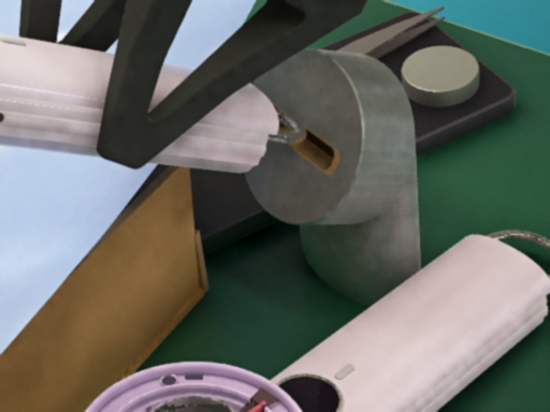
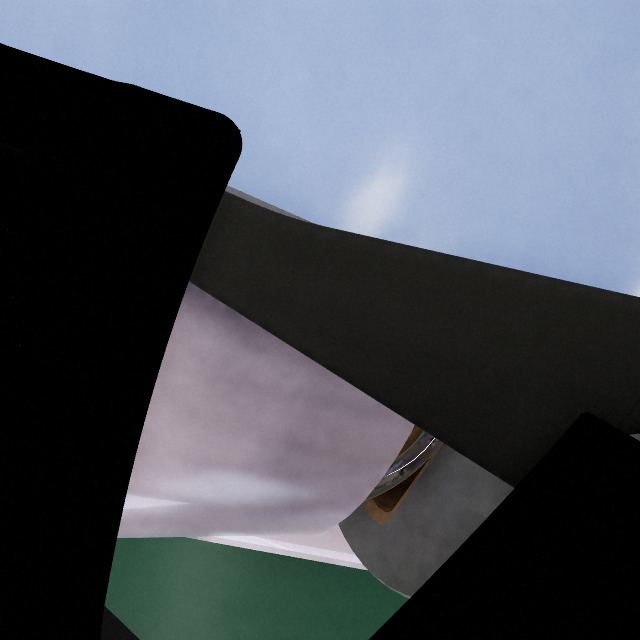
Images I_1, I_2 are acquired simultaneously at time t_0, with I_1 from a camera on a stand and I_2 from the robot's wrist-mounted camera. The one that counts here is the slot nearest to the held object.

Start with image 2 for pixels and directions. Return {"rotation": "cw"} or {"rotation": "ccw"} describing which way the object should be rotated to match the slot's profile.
{"rotation": "cw"}
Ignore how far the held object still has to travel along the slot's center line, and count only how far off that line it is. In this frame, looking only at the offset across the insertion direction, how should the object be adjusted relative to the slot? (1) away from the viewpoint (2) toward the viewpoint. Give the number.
1
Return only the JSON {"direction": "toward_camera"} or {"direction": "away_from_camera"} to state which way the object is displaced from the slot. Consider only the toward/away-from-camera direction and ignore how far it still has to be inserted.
{"direction": "toward_camera"}
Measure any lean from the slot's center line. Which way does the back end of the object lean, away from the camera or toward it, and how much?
Toward the camera, 4 degrees.
